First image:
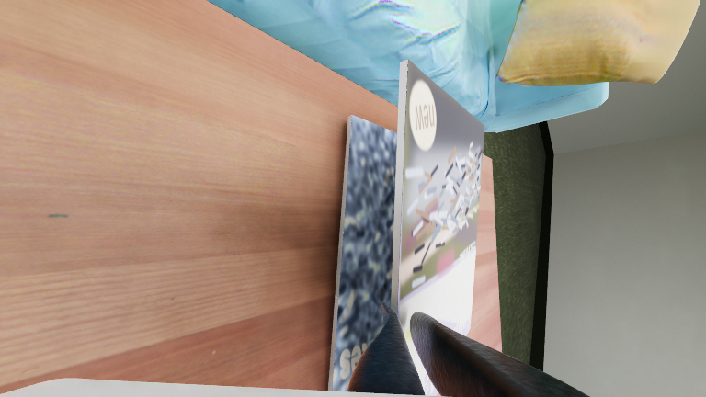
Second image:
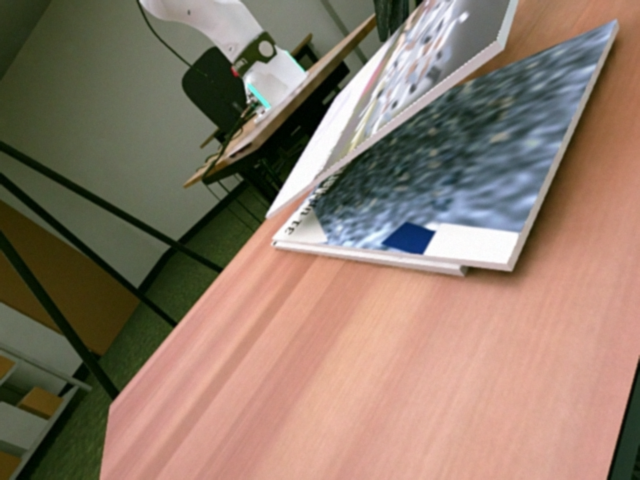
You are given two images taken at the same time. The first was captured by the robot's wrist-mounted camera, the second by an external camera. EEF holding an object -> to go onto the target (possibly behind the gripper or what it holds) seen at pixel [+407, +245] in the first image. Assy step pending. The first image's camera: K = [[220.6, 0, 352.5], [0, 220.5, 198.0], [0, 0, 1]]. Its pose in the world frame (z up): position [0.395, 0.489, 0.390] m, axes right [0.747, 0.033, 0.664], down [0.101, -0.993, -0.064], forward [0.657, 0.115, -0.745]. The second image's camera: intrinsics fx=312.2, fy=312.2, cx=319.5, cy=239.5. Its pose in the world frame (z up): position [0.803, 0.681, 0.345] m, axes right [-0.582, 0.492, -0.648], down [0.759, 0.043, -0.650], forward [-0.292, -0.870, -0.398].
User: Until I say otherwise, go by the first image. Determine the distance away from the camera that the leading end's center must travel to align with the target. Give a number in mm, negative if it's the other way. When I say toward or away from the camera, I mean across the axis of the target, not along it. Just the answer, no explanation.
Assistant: 20

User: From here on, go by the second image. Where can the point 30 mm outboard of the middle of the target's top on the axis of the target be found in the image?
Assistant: (379, 131)

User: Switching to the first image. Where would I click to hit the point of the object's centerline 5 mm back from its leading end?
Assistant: (452, 251)

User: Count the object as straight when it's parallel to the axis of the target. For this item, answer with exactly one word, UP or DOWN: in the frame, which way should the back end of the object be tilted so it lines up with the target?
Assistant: UP

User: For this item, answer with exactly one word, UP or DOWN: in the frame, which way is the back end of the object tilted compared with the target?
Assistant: DOWN

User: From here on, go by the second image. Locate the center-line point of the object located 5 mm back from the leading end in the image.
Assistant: (370, 86)

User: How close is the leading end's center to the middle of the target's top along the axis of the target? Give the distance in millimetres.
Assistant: 57 mm

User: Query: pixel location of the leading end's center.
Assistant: (374, 90)

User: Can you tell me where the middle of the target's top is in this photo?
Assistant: (398, 157)

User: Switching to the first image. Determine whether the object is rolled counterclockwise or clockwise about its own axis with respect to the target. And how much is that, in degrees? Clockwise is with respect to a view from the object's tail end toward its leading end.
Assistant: Counterclockwise, 10°

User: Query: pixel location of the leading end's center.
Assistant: (446, 250)

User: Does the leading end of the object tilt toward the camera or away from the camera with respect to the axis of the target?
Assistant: Toward

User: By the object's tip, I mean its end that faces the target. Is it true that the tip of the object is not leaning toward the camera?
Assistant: No

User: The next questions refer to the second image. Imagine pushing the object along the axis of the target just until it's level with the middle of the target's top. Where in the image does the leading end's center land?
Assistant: (410, 142)

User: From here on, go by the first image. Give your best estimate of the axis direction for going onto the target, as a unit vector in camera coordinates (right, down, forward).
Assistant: [-0.66, 0.06, 0.74]

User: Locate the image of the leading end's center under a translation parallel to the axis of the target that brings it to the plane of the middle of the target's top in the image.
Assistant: (397, 245)
